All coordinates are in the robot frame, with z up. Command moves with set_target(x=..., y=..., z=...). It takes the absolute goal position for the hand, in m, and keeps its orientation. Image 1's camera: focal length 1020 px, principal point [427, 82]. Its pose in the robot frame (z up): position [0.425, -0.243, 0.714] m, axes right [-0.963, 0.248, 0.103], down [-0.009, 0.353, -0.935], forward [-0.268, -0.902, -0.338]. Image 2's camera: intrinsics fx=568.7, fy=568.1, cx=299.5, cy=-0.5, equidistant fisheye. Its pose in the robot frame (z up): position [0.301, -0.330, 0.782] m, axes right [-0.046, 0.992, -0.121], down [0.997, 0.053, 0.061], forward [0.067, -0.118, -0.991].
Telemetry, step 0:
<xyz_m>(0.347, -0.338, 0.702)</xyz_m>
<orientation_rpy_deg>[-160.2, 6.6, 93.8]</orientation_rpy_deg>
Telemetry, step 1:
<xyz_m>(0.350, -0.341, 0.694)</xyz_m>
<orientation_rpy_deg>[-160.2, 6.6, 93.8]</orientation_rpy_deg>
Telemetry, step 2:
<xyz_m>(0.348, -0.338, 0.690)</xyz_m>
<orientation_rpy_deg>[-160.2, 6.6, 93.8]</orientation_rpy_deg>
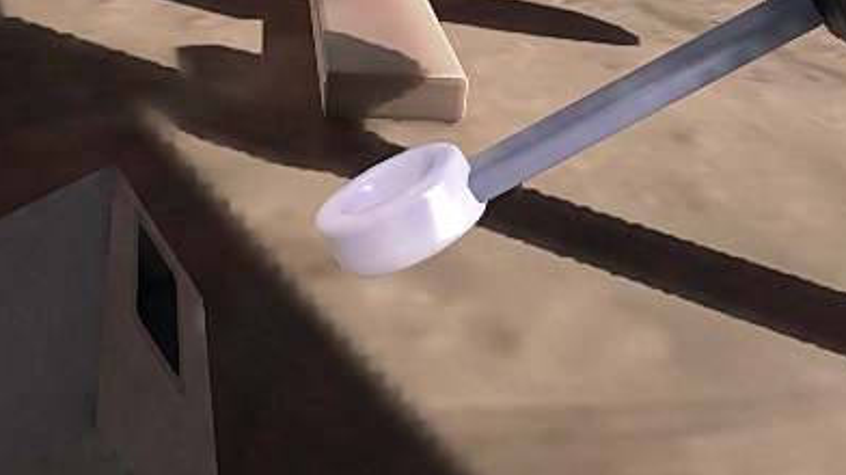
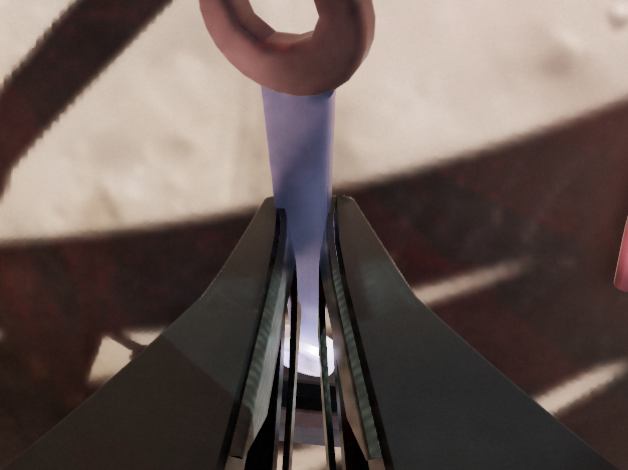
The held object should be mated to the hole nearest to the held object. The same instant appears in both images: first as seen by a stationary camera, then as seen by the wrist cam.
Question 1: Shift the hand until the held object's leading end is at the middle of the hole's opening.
set_target(x=0.366, y=-0.337, z=0.685)
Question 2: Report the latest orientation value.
[-160.2, 6.6, 93.8]
